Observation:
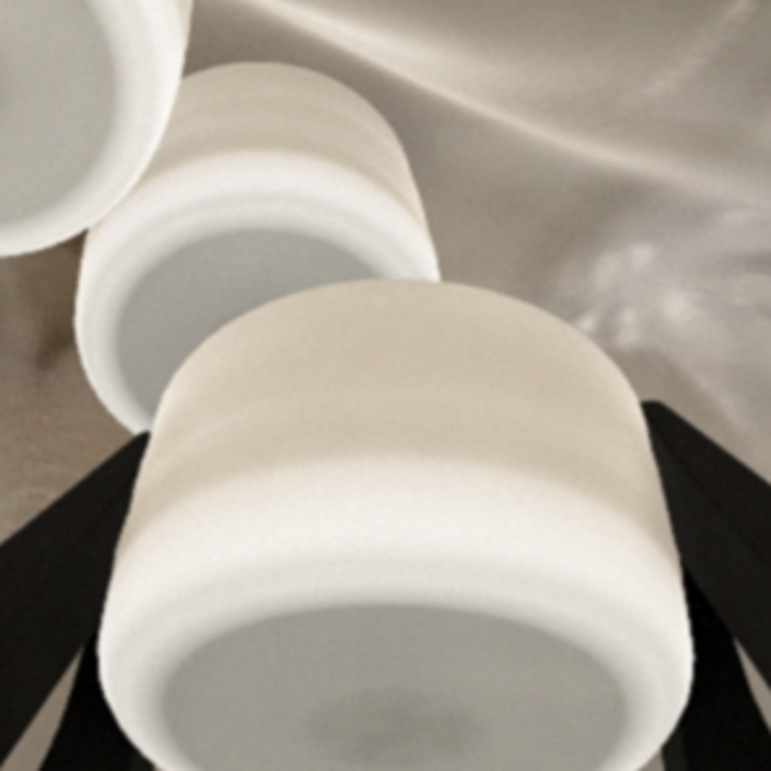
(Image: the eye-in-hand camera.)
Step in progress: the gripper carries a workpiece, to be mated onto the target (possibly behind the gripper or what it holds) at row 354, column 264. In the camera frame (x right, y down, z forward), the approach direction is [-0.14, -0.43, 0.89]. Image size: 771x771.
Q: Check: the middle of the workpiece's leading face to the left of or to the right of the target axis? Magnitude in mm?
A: right, 14.2 mm

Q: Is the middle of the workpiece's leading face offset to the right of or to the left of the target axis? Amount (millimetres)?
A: right, 14.2 mm

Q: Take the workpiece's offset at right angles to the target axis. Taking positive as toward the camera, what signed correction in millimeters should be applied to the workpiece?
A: -6.9 mm

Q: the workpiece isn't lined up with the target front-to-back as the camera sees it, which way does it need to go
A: back, away from the camera
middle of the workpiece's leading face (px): (399, 481)
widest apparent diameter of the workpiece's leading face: 495 px
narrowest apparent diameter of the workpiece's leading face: 345 px
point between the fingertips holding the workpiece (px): (399, 463)
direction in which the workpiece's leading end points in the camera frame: [0.02, -0.44, 0.90]
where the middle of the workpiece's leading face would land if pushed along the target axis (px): (363, 302)
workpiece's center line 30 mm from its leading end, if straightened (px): (449, 716)
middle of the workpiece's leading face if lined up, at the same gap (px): (276, 538)
